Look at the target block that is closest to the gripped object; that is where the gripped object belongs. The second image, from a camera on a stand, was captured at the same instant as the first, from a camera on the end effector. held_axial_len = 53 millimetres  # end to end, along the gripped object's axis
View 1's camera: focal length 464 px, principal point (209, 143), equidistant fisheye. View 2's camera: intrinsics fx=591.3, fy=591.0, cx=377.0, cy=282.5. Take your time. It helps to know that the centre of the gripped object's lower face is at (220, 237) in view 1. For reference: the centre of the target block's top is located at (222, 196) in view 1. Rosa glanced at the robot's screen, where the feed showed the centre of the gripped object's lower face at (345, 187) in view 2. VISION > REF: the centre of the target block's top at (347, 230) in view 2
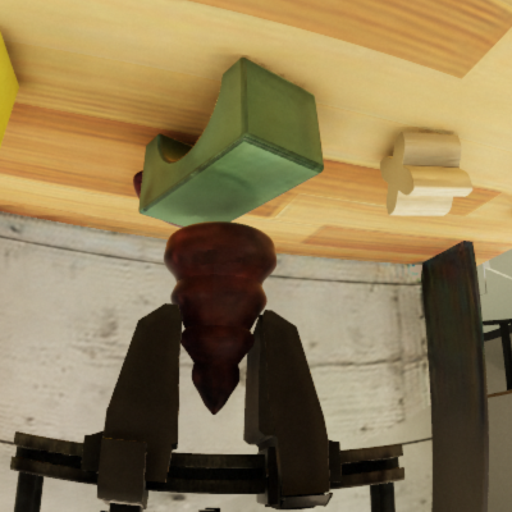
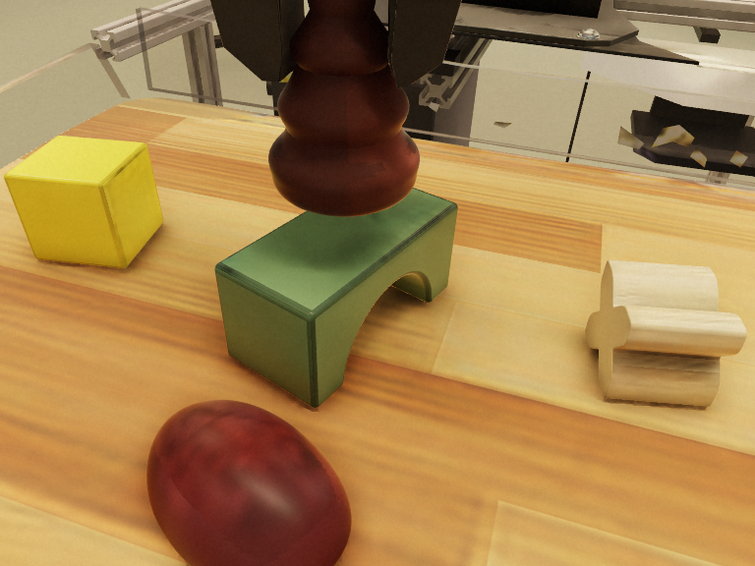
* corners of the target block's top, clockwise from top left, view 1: (136, 214), (244, 136), (327, 171), (208, 235)
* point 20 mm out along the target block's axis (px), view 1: (221, 257)
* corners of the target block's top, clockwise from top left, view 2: (210, 263), (371, 169), (461, 202), (311, 317)
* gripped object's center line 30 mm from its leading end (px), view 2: (342, 54)
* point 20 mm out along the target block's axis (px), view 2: (346, 155)
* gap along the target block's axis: 13 mm
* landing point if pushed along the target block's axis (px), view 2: (345, 235)
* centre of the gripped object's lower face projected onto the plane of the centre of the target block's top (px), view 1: (221, 199)
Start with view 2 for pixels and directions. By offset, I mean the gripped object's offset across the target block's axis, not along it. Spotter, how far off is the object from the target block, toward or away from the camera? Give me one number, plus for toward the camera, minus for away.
+2 mm
